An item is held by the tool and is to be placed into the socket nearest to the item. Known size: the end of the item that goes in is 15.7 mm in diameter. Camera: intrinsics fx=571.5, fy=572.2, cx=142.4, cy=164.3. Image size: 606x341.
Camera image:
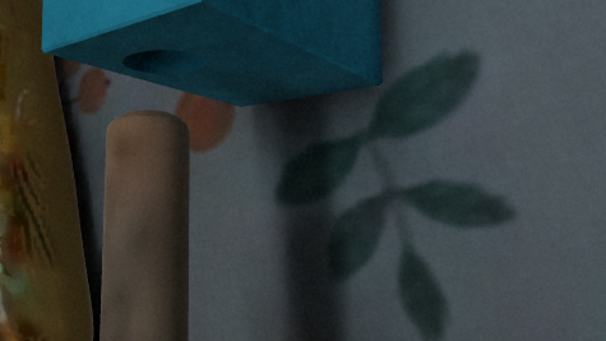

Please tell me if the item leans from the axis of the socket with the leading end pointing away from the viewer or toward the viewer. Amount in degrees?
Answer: 4° away
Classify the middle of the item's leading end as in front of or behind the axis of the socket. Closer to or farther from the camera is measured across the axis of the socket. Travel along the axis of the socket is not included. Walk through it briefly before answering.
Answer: Leading end at (148, 112), socket at (164, 62)
Gap along the axis ≈ 12.0 mm
Pushed straight in, it lands at (149, 51)
Its miss has a component of 11.5 px toward the viewer
Scale that way ≈ 1.45 px/mm
Offset = 11.5 / 1.45 = 7.9 mm
Answer: In front
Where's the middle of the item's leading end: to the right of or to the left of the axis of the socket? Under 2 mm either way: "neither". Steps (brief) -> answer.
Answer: Leading end at (148, 112), socket at (164, 62)
Gap along the axis ≈ 12.0 mm
Pushed straight in, it lands at (149, 51)
Its miss has a component of 15.4 px to the left
Scale that way ≈ 5.0 px/mm
Offset = 15.4 / 5.0 = 3.1 mm
Answer: Left
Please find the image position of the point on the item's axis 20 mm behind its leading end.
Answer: (146, 217)
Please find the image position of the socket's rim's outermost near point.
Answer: (165, 49)
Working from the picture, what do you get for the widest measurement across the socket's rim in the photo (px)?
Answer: 84
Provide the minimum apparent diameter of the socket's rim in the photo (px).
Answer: 24
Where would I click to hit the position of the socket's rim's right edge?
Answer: (206, 62)
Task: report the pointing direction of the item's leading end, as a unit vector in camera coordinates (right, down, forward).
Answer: [0.02, -0.99, 0.17]
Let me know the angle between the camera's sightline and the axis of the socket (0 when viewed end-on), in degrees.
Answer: 74
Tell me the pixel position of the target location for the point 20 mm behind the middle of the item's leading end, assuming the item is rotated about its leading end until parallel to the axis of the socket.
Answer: (147, 217)
